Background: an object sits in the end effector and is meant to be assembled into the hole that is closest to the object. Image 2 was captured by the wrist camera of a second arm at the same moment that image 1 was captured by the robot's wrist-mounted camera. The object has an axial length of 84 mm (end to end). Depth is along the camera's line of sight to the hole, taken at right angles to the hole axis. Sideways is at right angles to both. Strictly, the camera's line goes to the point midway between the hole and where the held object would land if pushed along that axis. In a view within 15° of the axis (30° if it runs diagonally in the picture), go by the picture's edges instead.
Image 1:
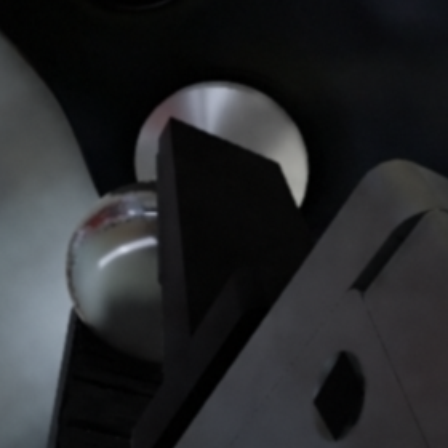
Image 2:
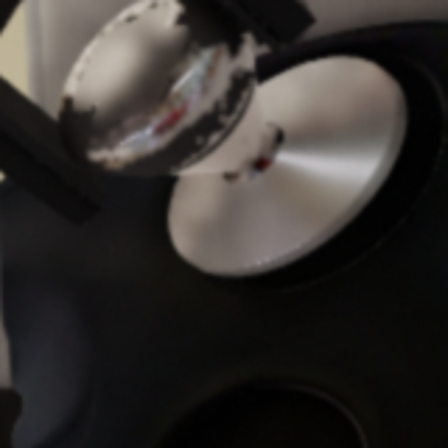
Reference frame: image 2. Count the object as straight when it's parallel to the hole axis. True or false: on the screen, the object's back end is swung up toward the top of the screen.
True

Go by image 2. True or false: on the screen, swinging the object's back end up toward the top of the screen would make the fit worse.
True
